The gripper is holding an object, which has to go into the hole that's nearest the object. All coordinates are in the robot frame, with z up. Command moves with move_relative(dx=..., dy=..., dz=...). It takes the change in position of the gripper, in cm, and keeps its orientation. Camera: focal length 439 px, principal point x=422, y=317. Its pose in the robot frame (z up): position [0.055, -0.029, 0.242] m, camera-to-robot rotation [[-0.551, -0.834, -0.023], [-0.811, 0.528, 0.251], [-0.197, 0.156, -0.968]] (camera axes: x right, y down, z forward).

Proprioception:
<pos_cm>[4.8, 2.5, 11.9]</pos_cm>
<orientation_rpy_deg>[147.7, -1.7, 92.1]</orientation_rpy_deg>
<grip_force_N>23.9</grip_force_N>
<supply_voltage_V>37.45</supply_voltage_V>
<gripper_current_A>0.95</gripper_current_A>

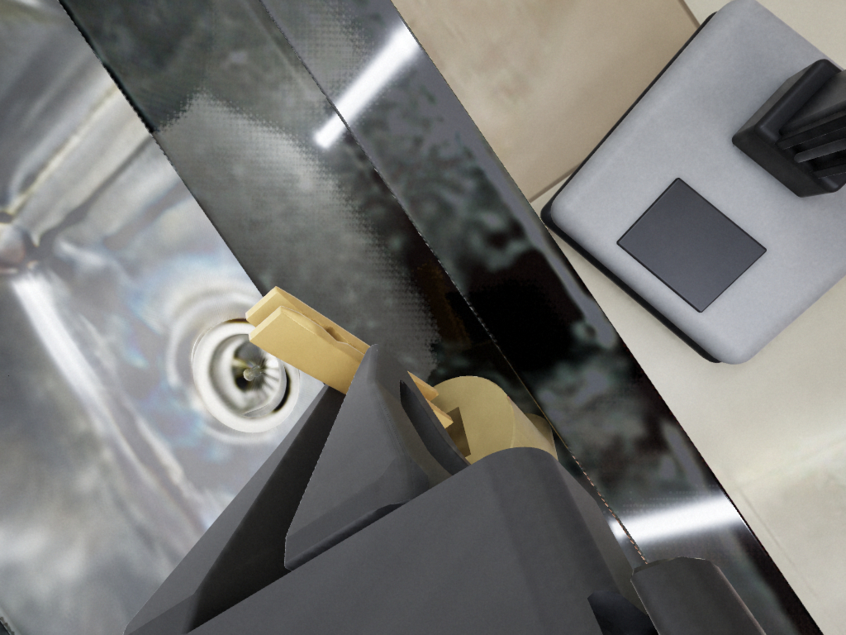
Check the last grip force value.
23.9 N
